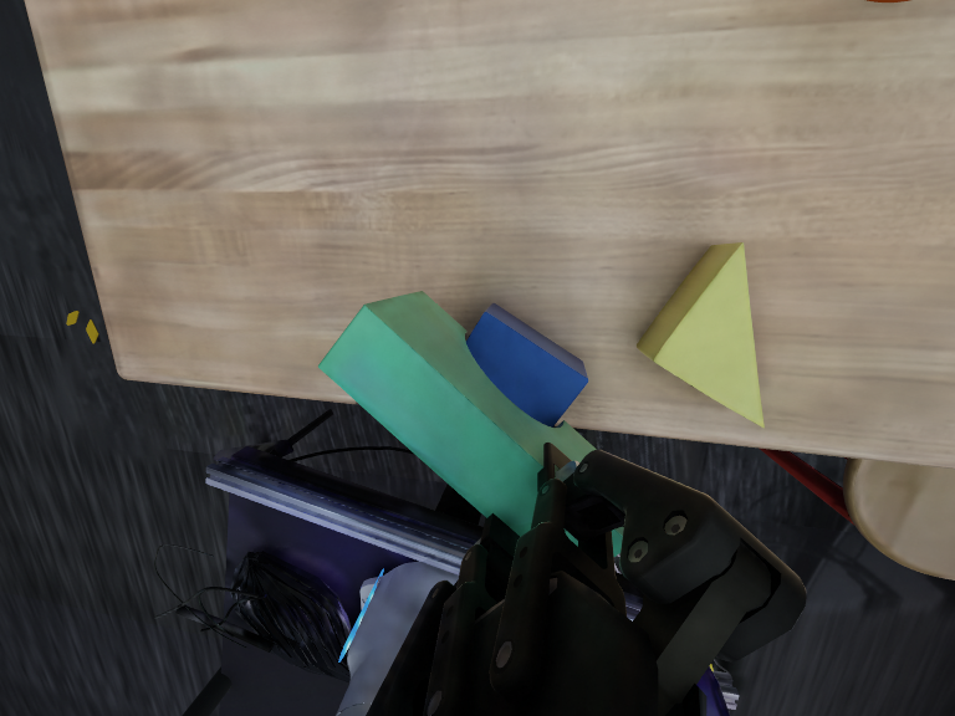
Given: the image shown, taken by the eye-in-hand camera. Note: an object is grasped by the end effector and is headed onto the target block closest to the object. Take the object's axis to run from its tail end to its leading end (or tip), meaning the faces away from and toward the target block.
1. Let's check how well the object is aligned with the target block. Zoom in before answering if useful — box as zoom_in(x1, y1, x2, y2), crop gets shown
zoom_in(270, 240, 640, 610)
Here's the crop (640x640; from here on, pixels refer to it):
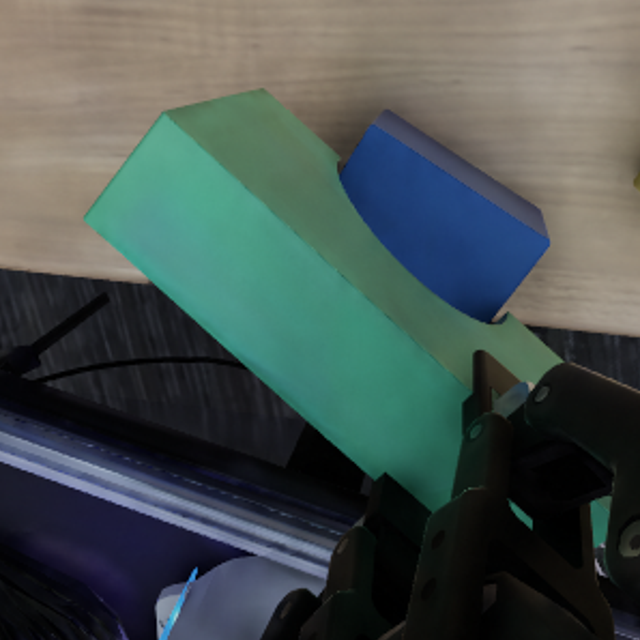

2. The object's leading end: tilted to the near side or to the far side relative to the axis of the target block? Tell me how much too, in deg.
1° to the far side

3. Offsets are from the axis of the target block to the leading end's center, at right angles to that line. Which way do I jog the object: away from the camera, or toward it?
toward

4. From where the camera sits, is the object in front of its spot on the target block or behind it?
behind

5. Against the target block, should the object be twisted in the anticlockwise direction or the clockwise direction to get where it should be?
anticlockwise

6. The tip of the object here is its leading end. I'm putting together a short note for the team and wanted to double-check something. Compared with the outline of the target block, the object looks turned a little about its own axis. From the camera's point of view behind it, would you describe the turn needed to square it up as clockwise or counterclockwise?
Counterclockwise

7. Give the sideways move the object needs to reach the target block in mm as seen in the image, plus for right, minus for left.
+4.3 mm

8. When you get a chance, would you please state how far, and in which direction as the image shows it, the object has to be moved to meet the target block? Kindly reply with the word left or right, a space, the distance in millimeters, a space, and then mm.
right 4.3 mm

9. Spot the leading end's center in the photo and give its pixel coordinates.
(390, 268)

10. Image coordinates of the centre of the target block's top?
(403, 265)

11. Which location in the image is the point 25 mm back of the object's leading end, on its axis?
(379, 294)

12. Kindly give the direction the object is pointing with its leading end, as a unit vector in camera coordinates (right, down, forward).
[0.18, -0.25, 0.95]

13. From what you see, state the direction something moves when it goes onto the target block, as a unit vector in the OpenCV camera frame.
[0.19, -0.27, 0.95]

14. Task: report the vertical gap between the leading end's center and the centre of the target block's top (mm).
3.2

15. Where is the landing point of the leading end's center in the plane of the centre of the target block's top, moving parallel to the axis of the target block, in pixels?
(391, 264)

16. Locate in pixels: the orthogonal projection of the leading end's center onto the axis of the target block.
(402, 268)

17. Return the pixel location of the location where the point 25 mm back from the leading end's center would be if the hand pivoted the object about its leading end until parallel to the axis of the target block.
(379, 296)
